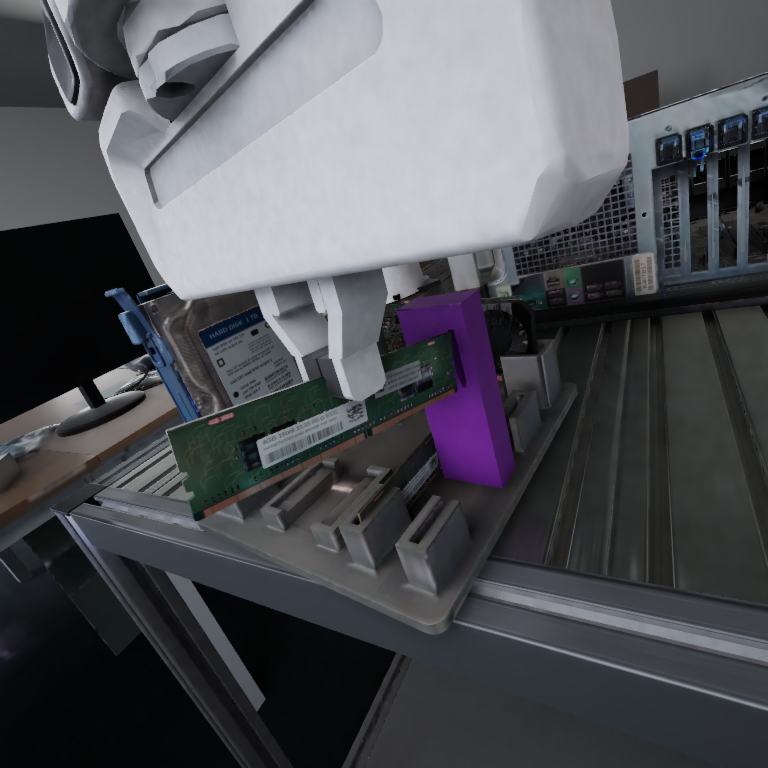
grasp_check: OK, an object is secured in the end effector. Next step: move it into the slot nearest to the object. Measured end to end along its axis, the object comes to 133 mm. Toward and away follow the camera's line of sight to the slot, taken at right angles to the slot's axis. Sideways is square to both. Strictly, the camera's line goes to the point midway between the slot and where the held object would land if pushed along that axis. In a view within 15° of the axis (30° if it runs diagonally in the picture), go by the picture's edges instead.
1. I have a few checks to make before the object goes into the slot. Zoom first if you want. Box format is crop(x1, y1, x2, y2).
crop(280, 310, 530, 560)
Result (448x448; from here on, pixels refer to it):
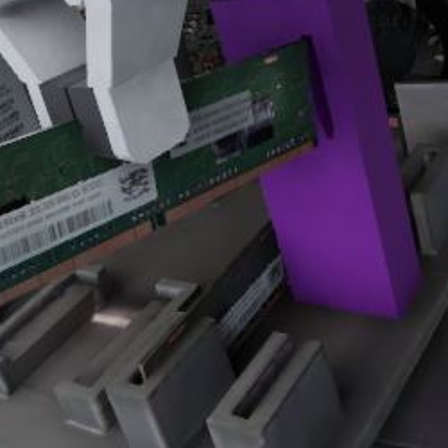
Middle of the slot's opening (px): (317, 88)
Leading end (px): (310, 93)
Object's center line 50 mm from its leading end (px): (180, 148)
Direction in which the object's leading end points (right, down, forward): [0.72, -0.29, 0.63]
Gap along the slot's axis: 4.1 mm
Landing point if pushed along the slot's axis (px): (316, 87)

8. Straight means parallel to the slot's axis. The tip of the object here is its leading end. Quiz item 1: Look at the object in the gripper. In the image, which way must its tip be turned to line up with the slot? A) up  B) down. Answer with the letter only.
A

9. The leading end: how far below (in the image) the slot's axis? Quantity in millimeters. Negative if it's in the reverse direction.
-0.4
